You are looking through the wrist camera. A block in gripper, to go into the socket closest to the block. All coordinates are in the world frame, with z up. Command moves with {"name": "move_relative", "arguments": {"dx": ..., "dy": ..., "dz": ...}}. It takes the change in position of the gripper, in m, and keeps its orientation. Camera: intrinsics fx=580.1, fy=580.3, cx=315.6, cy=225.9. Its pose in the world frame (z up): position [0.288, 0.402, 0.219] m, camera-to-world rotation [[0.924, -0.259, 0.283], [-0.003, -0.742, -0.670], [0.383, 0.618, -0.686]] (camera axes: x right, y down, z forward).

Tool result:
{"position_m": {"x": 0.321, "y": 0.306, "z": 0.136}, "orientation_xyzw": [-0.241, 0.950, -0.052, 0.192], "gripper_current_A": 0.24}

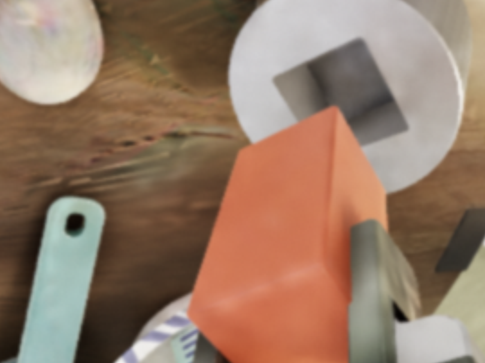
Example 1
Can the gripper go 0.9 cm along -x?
{"name": "move_relative", "arguments": {"dx": -0.009, "dy": 0.000, "dz": 0.000}}
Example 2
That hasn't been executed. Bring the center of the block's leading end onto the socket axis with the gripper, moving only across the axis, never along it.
{"name": "move_relative", "arguments": {"dx": 0.000, "dy": 0.002, "dz": 0.000}}
